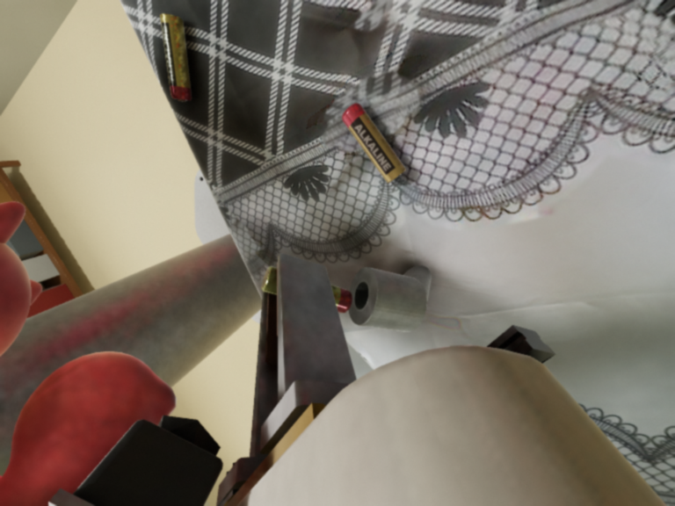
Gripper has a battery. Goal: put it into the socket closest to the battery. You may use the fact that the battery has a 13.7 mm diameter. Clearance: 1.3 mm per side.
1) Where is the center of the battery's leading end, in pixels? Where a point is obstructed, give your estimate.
(349, 302)

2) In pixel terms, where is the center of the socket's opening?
(361, 295)

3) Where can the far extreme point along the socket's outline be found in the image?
(354, 294)

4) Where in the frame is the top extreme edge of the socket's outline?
(363, 281)

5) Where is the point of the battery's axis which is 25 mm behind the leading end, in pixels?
(309, 291)

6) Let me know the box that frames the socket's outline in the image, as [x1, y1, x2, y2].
[354, 281, 368, 309]

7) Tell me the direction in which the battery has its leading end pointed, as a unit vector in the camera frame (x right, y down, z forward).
[0.88, 0.32, 0.35]

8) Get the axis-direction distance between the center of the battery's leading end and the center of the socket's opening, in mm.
6.8 mm

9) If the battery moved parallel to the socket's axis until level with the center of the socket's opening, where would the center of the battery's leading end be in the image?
(359, 304)

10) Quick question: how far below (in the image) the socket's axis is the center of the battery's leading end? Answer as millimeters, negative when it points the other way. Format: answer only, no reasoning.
+5.4

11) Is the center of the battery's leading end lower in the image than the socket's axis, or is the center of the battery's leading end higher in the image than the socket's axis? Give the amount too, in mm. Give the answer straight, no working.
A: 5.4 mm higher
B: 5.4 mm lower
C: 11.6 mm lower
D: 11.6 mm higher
B

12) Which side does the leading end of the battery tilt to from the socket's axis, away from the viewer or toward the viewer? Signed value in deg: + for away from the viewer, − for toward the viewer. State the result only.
0

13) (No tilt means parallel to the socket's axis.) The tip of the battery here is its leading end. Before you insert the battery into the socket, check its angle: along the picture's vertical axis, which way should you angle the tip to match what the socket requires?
Up

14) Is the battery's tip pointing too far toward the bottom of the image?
Yes
